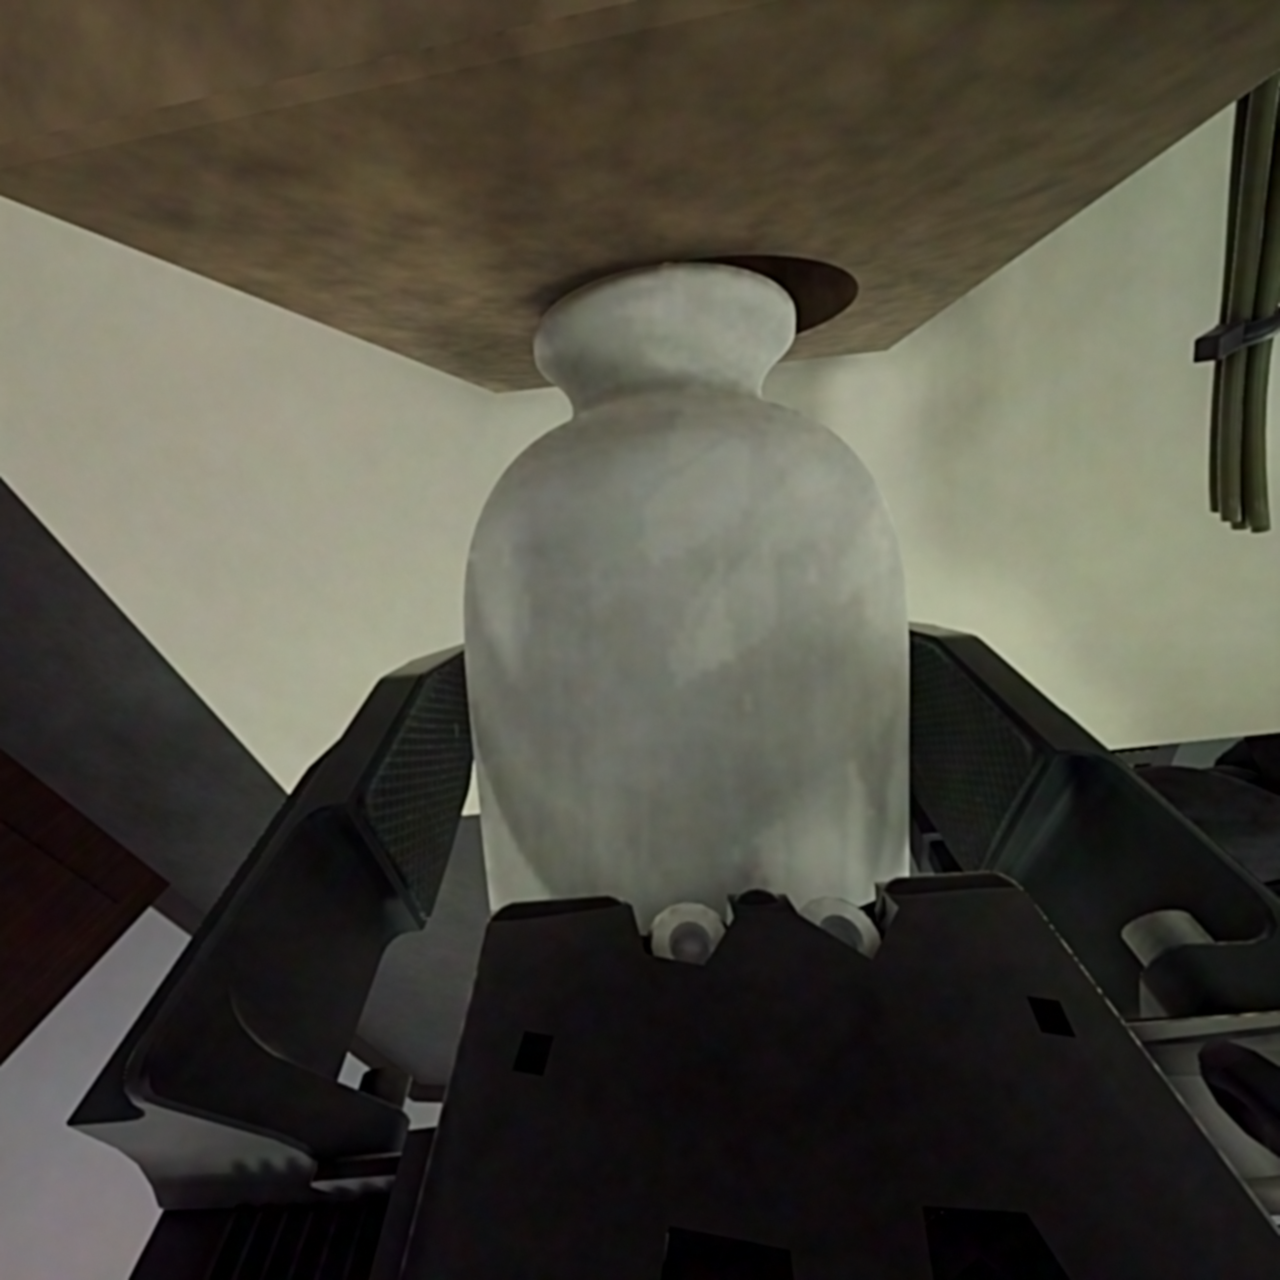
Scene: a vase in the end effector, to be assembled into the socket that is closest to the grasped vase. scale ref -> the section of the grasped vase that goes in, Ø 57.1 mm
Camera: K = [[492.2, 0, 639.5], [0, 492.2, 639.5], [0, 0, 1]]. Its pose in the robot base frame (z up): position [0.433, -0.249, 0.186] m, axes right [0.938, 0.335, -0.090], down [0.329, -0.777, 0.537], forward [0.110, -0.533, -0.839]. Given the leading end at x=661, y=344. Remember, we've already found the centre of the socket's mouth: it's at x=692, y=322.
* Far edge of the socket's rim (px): x=691, y=357
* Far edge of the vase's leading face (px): x=667, y=392
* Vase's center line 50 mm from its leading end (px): x=678, y=619
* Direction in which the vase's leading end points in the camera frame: [-0.07, -0.99, -0.11]
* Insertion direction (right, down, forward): [-0.07, -0.95, -0.30]
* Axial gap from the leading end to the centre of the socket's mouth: 6 mm
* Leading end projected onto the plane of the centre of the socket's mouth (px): x=659, y=304

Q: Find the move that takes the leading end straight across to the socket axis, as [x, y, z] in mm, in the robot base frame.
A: [6.5, -0.4, -12.2]

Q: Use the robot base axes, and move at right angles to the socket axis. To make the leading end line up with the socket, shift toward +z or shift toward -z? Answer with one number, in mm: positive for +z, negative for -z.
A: -12

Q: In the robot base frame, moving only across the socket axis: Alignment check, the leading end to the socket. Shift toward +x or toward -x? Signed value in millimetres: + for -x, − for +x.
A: -7

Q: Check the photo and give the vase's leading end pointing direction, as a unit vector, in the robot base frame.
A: [-0.40, 0.81, -0.43]

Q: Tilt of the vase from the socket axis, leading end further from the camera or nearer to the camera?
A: Further

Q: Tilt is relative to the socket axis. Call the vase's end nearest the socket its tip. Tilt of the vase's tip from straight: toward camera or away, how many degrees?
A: Away, 11°

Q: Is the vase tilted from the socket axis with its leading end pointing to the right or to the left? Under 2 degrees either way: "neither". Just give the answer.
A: neither

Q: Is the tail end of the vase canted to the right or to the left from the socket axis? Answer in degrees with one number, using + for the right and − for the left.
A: 1

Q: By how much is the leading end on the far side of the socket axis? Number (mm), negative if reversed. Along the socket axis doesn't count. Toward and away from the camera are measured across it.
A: -12

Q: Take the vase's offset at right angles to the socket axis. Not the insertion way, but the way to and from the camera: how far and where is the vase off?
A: 12 mm too close to the camera
